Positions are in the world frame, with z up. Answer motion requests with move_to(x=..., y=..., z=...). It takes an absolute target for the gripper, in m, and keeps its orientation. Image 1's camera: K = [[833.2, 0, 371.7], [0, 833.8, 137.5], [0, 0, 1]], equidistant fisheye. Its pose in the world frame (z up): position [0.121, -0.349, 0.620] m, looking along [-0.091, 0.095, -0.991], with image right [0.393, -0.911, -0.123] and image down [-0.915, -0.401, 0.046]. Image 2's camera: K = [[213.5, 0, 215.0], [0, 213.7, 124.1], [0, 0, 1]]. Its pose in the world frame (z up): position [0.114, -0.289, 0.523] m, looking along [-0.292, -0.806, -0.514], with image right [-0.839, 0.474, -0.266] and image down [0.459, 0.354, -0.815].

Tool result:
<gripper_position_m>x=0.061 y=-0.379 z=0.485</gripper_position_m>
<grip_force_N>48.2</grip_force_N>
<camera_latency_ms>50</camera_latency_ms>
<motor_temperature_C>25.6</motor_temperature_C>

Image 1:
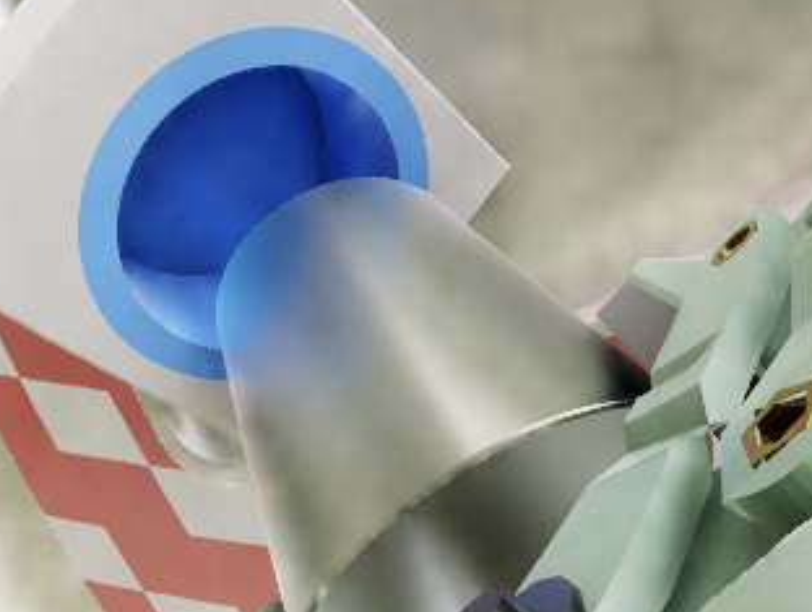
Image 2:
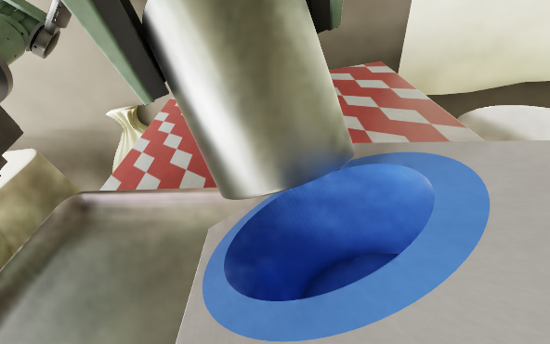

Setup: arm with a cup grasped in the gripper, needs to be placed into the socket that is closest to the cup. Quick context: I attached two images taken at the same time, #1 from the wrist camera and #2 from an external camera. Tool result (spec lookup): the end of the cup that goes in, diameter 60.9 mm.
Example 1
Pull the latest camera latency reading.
50 ms
